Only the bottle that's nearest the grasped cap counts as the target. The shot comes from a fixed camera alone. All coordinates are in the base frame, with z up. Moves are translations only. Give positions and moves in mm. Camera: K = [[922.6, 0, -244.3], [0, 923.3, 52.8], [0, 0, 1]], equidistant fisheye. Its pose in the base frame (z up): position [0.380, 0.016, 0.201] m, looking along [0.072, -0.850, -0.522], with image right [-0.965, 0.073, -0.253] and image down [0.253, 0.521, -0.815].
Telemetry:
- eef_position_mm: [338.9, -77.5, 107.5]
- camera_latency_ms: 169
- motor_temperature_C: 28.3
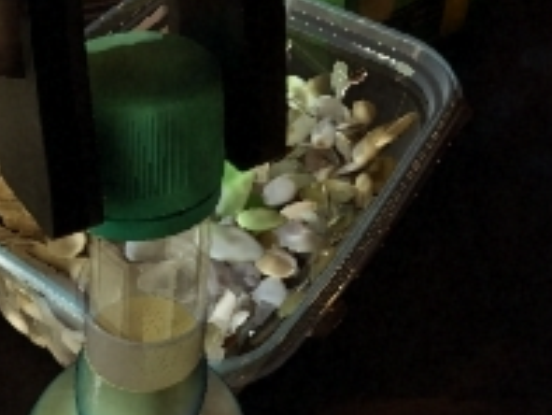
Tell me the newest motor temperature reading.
28.3 C
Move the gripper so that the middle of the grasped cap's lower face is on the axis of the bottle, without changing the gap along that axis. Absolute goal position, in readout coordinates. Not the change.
[337.2, -77.4, 107.5]
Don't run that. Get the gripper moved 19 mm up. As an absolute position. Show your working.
Now at [338.9, -77.5, 107.5]
Move by [0.0, 0.0, 19.0]
x: 338.9 + 0.0 = 338.9
y: -77.5 + 0.0 = -77.5
z: 107.5 + 19.0 = 126.5
Answer: [338.9, -77.5, 126.5]
